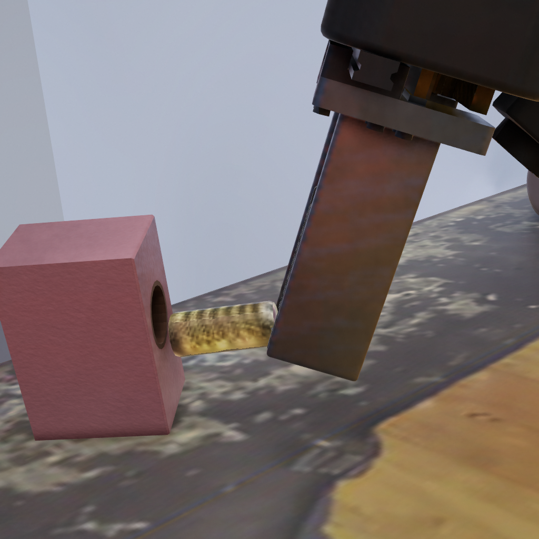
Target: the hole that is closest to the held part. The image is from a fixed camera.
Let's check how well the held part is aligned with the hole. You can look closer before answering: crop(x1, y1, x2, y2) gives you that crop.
crop(100, 270, 290, 460)
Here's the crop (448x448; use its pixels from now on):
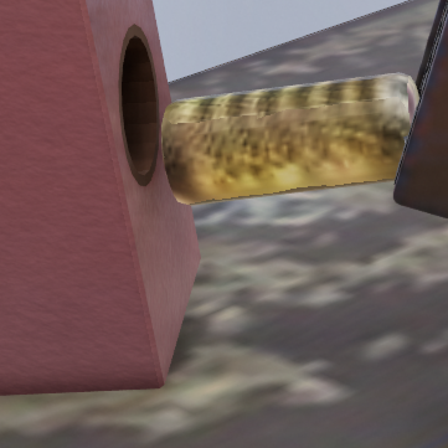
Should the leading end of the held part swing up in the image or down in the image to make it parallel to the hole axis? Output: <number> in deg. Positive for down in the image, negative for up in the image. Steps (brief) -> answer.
Leading end at (170,154)
20 mm back along its center line: (338,133)
If it were straight, that would be at (339,144)
The difference has a component of 10.8 px up in the image
At about 8.67 px/mm, that's 10.8 / 8.67 = 1.2 mm
Its back end leans asin(1.2 / 20) = 3° that way, so its leading end points down in the image
Answer: -3
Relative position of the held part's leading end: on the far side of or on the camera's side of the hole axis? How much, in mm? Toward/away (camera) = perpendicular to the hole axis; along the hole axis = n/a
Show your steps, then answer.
Leading end at (170,154), hole at (139,105)
Gap along the axis ≈ 2.7 mm
Pushed straight in, it lands at (147,155)
Its miss has a component of 5.3 px away from the camera
Scale that way ≈ 2.12 px/mm
Offset = 5.3 / 2.12 = 2.5 mm
Answer: far side, 2.5 mm
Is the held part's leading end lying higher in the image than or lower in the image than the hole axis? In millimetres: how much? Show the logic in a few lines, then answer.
Leading end at (170,154), hole at (139,105)
Gap along the axis ≈ 2.7 mm
Pushed straight in, it lands at (147,155)
Its miss has a component of 50.7 px down in the image
Scale that way ≈ 8.61 px/mm
Offset = 50.7 / 8.61 = 5.9 mm
Answer: lower, 5.9 mm
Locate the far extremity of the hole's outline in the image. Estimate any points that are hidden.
(156,105)
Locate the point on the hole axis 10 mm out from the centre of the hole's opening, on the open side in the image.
(224,100)
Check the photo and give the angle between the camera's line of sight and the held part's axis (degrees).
76°
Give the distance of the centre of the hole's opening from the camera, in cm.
24.8 cm
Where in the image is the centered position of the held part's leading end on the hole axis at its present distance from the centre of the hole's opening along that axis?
(162,104)
